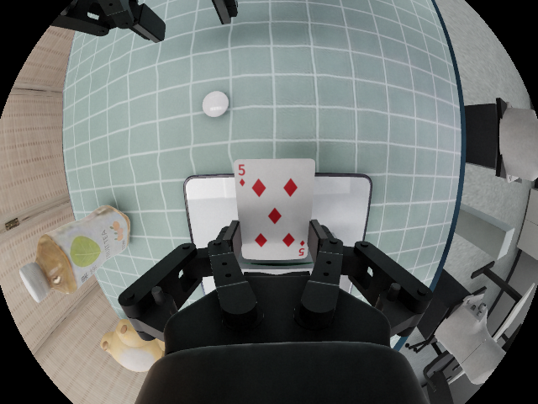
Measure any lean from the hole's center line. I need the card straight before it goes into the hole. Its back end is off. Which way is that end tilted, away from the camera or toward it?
Toward the camera.

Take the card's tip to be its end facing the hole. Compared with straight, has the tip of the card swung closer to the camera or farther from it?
farther

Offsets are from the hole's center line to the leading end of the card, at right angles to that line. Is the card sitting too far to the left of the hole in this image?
Yes

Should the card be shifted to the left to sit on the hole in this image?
No

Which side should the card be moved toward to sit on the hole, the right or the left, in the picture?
right
